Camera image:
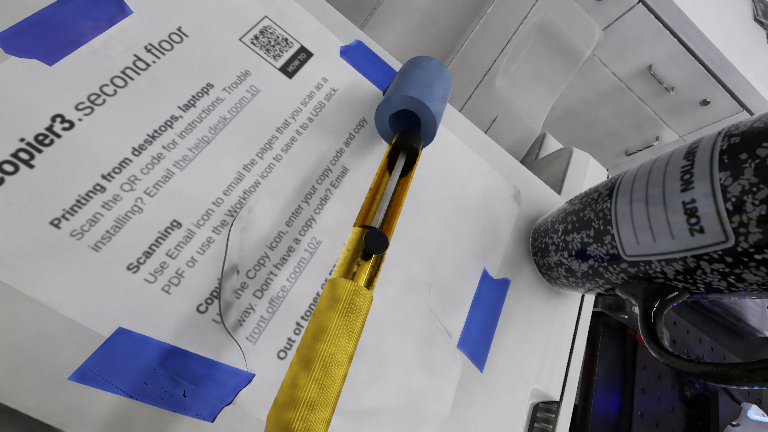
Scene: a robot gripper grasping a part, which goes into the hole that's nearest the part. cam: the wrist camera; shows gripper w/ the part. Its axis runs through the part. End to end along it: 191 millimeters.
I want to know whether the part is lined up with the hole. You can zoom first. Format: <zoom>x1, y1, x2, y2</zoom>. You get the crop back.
<zoom>320, 70, 490, 240</zoom>
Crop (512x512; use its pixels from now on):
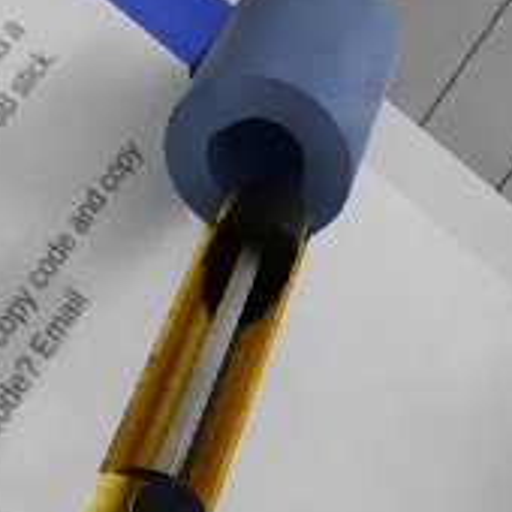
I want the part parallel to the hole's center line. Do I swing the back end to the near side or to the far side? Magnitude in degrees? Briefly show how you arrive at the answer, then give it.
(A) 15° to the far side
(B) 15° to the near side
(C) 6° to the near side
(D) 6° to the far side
If it were straight, the part would be seen about 36° from end-on
It's seen about 42° from end-on
Its back end leans 42 - 36 = 6° to the far side, so its leading end points to the near side
Answer: C
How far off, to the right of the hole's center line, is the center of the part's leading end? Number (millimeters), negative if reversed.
+5.4
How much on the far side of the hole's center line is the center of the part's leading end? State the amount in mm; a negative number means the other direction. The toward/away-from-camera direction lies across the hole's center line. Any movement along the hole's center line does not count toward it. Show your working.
Leading end at (268, 209), hole at (256, 164)
Gap along the axis ≈ 4.9 mm
Pushed straight in, it lands at (274, 195)
Its miss has a component of 19.7 px to the far side
Scale that way ≈ 4.57 px/mm
Offset = 19.7 / 4.57 = 4.3 mm
Answer: +4.3
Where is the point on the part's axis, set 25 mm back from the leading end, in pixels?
(231, 303)
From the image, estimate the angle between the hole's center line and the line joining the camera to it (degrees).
34
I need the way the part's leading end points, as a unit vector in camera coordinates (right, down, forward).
[0.29, -0.76, 0.58]
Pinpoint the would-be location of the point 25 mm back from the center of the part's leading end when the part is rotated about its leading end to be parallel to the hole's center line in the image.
(232, 291)
